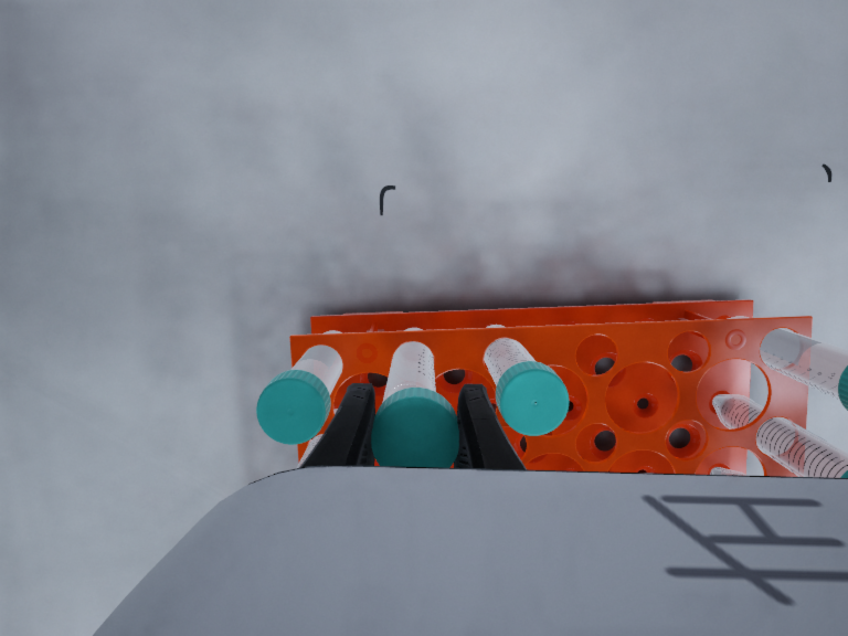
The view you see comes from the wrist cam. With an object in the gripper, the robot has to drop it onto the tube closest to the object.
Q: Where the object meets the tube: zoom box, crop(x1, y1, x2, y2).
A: crop(280, 330, 500, 550)
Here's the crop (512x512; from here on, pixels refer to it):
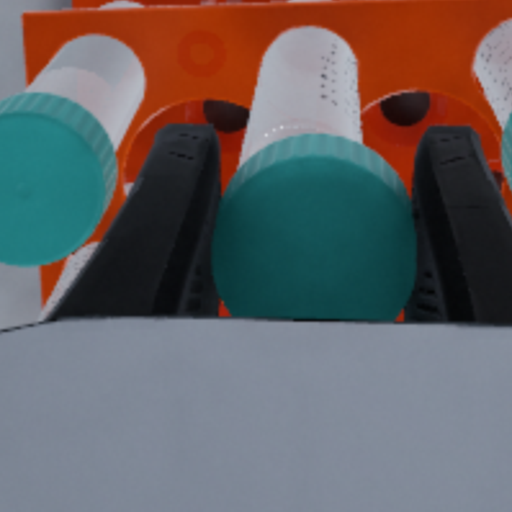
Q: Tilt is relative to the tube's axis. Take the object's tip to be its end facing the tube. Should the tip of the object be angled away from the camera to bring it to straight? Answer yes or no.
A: no
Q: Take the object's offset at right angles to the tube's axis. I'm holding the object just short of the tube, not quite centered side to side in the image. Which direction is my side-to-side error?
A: Rightward.
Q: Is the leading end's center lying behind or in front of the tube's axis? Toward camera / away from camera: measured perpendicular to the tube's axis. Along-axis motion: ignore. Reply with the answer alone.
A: In front
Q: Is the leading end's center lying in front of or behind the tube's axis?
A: In front
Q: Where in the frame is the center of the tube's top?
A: (300, 181)
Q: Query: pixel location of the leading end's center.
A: (315, 230)
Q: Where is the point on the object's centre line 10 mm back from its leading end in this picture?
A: (314, 257)
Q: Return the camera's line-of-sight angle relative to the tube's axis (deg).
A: 17
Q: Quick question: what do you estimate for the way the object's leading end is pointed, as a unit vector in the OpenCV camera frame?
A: [0.00, -0.10, 1.00]
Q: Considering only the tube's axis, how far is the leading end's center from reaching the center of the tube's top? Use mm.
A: 33 mm
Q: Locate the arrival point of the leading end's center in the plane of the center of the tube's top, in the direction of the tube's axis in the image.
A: (318, 146)
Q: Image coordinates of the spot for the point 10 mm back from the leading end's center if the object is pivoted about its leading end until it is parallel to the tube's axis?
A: (314, 263)
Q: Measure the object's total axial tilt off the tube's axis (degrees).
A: 3
